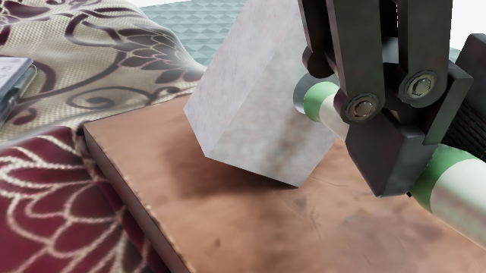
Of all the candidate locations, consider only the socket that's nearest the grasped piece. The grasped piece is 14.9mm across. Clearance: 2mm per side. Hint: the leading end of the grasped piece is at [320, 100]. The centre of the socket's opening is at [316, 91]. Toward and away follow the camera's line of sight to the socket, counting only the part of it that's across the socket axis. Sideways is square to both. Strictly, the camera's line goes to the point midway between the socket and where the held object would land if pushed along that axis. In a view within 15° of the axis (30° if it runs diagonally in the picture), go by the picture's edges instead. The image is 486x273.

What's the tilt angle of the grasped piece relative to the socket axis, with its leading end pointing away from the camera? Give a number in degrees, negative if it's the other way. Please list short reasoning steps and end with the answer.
Leading end at [320, 100]
50 mm back along its center line: [406, 155]
If it were straight, that would be at [418, 190]
The difference has a component of 27.3 px nearer to the camera
At about 2.21 px/mm, that's 27.3 / 2.21 = 12.4 mm
Its rear end leans asin(12.4 / 50) = 14° that way, so its leading end points further from the camera
=> +14
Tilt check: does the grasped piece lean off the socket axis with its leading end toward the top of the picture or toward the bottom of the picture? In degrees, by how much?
5° down
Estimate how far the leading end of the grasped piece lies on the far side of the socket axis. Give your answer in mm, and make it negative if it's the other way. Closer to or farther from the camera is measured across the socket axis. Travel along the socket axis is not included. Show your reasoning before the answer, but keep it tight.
Leading end at [320, 100], socket at [316, 91]
Gap along the axis ≈ 4.3 mm
Pushed straight in, it lands at [315, 95]
Its miss has a component of 1.8 px further from the camera
Scale that way ≈ 2.04 px/mm
Offset = 1.8 / 2.04 = 0.9 mm
=> +0.9
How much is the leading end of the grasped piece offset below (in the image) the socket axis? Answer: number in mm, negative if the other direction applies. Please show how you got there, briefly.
Leading end at [320, 100], socket at [316, 91]
Gap along the axis ≈ 4.3 mm
Pushed straight in, it lands at [315, 95]
Its miss has a component of 3.6 px toward the bottom of the picture
Scale that way ≈ 2.79 px/mm
Offset = 3.6 / 2.79 = 1.3 mm
=> +1.3
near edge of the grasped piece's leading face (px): [307, 88]
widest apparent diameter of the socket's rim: 53 px
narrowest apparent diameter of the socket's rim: 39 px
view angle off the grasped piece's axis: 29°
